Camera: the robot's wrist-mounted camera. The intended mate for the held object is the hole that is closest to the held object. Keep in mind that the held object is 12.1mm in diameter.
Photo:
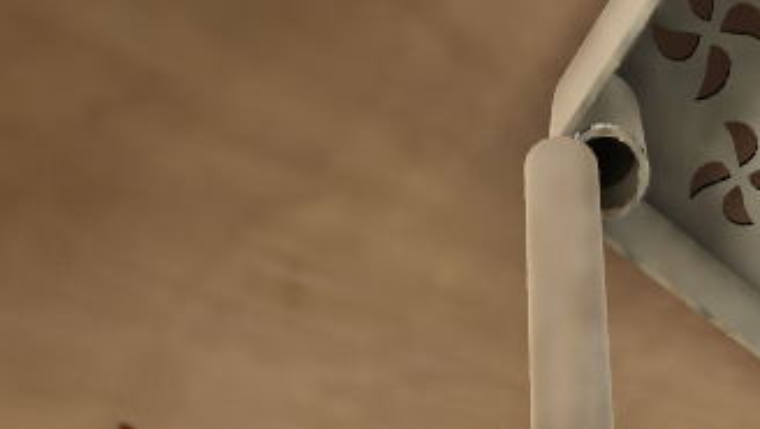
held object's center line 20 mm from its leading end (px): (565, 265)
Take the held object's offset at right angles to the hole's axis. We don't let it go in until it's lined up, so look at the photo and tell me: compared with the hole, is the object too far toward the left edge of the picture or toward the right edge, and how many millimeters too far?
Toward the left edge, 7.2 mm
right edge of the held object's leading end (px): (598, 165)
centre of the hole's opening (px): (604, 175)
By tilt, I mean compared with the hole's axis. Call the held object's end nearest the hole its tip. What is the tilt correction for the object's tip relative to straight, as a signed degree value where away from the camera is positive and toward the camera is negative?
+20°
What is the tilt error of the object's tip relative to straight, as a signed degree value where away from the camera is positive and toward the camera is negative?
-20°
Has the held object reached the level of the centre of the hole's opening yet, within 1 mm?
no
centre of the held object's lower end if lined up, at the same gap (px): (606, 195)
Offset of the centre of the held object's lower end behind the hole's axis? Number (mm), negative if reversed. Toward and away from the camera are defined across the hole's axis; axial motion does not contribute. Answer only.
-4.9
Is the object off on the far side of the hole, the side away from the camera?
No
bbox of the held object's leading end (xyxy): [525, 134, 597, 196]
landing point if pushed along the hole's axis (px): (561, 147)
